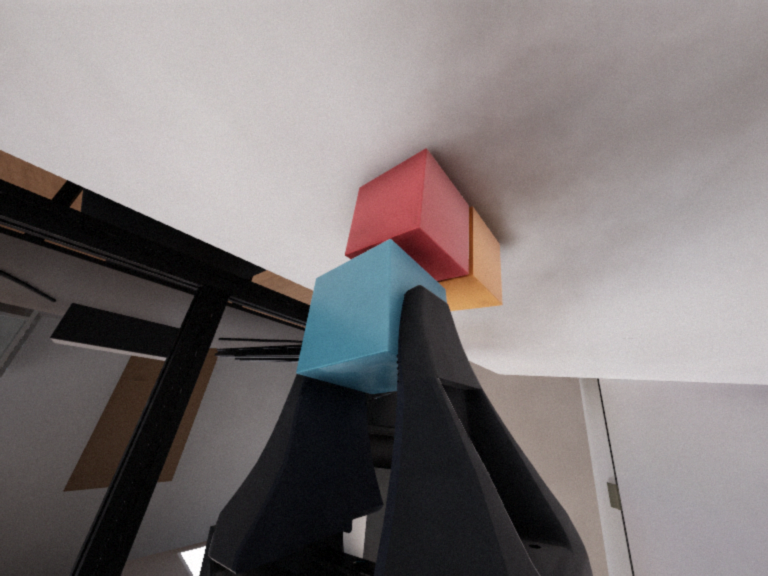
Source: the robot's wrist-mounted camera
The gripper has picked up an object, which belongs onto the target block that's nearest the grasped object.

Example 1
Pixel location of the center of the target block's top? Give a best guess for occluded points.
(406, 265)
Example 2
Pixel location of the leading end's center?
(382, 283)
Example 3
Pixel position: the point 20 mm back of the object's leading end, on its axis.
(380, 326)
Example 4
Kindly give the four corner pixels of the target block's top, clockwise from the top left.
(342, 255), (419, 226), (469, 275), (398, 289)
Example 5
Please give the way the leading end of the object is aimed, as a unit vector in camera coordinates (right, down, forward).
[0.04, -0.85, 0.53]
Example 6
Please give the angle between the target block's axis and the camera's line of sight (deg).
61
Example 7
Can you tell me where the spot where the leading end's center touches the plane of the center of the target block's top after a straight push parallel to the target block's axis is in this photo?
(385, 262)
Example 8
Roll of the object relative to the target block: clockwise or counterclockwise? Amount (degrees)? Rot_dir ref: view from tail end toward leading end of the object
1 degree clockwise
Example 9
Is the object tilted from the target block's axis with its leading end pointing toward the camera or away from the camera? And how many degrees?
9 degrees away
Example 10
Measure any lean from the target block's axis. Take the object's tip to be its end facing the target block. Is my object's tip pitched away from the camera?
Yes.
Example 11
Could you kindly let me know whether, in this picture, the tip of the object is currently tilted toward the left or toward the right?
The tip is tilted toward the left.
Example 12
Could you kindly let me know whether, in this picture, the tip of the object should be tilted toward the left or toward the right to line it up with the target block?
The tip should be tilted toward the right.
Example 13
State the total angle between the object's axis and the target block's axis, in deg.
10
